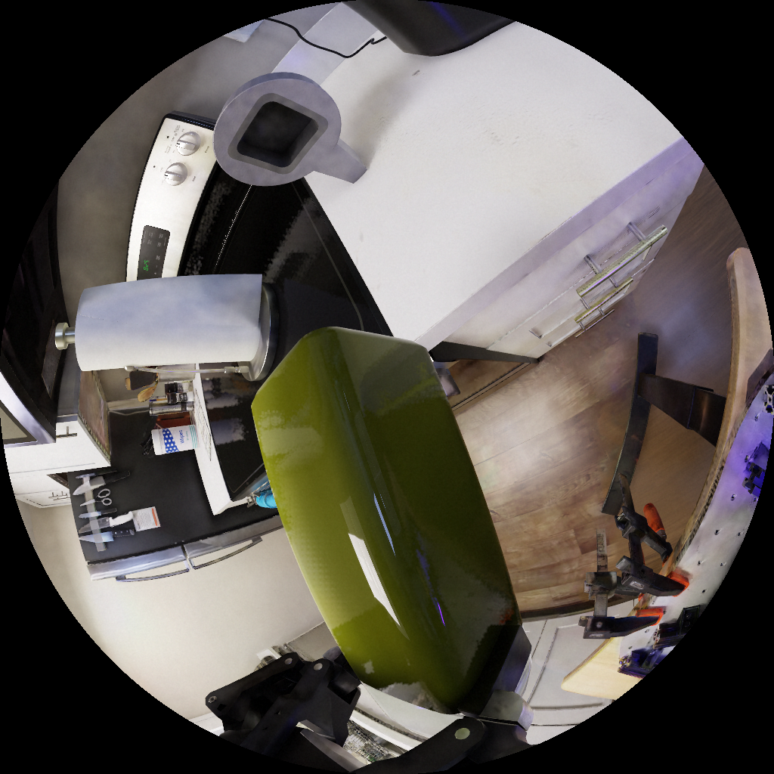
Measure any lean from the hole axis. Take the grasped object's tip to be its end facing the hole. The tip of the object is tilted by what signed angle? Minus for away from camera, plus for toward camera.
-4°

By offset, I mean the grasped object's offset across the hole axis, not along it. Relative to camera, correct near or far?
Far

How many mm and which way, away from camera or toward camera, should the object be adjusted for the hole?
3.5 mm away from the camera.

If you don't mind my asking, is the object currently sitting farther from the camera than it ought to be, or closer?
closer
